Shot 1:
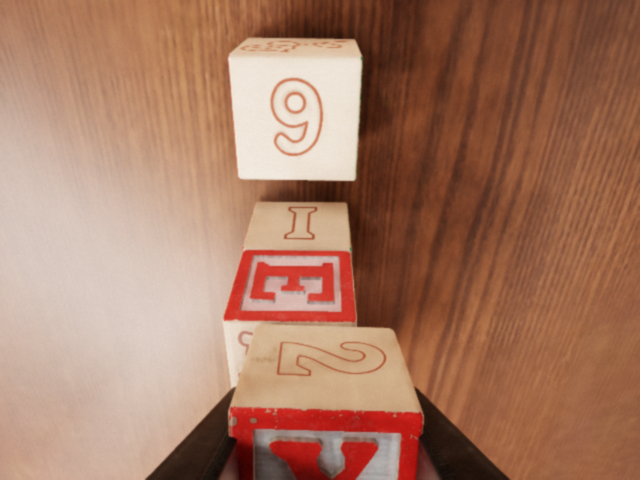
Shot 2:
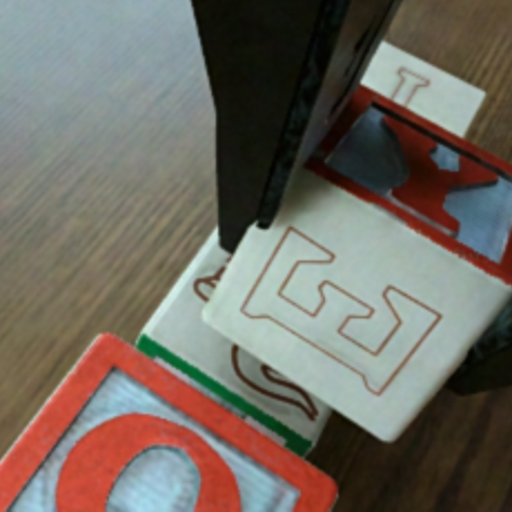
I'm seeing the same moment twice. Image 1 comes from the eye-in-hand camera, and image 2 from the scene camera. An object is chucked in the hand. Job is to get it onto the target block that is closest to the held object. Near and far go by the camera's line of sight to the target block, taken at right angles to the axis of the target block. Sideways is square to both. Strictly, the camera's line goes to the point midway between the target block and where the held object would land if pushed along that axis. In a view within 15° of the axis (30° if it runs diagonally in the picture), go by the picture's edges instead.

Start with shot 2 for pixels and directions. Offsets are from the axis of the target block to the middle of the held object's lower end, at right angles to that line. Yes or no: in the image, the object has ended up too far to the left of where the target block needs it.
No

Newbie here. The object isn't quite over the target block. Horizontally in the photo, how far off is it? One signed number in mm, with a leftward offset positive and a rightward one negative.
-7.4 mm

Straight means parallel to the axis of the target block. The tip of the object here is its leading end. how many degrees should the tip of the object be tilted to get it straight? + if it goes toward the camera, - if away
-16°
